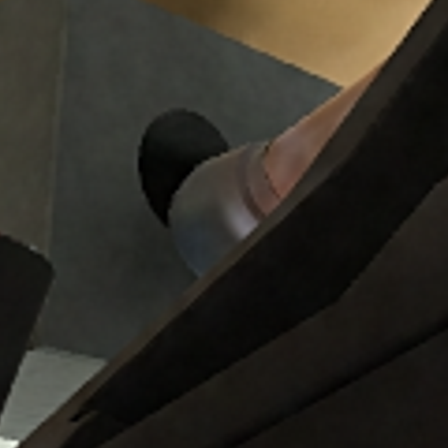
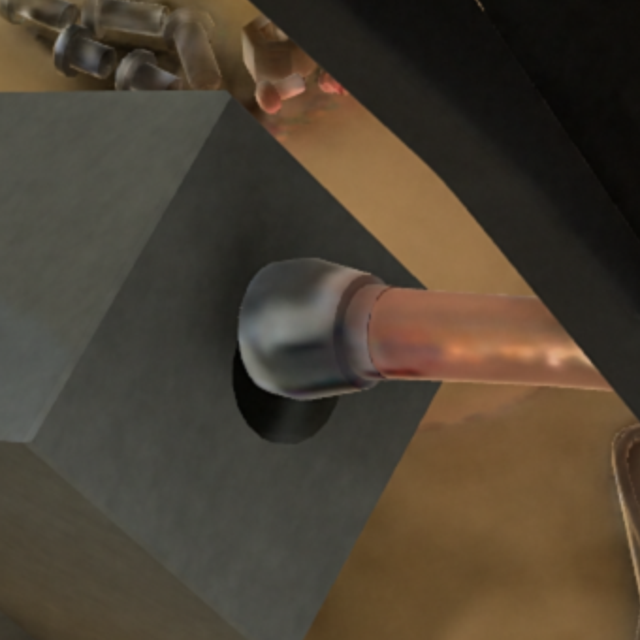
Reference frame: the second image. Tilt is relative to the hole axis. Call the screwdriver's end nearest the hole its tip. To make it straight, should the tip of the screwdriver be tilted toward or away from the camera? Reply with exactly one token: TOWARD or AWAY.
AWAY
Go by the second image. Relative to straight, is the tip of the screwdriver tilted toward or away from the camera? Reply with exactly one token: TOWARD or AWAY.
TOWARD
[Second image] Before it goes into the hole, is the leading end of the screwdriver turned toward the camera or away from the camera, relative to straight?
toward
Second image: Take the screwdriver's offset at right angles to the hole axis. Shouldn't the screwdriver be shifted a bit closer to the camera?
No
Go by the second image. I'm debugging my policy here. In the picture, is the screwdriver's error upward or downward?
Upward
